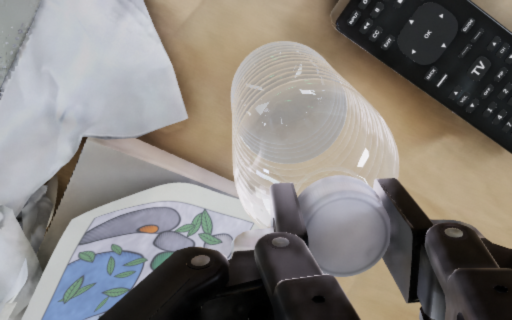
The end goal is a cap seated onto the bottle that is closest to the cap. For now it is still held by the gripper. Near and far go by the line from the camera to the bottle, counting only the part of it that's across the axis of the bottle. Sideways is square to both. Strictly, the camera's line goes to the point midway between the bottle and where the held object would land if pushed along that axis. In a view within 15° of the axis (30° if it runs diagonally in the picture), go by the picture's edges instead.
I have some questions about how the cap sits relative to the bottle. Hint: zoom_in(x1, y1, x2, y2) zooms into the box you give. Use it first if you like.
zoom_in(230, 150, 400, 320)
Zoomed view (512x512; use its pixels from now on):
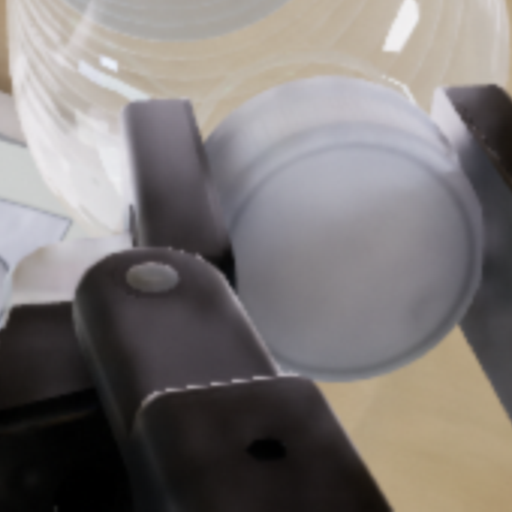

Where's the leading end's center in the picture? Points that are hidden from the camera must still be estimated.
x=321, y=208

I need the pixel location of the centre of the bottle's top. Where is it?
x=307, y=178

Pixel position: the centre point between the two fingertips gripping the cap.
x=306, y=174

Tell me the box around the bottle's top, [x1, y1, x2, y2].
[176, 54, 437, 295]

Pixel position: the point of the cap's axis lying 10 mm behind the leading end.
x=341, y=252

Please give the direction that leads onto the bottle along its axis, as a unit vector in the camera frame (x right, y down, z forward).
[-0.04, -0.33, 0.94]

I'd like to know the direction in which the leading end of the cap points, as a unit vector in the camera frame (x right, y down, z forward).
[-0.05, -0.31, 0.95]

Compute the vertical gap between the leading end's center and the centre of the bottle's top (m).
0.0078 m

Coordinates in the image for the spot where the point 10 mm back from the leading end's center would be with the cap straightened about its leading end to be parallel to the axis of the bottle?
x=341, y=254

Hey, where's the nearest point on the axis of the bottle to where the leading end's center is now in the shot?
x=321, y=210

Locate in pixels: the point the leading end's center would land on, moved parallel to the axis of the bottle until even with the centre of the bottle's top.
x=307, y=176
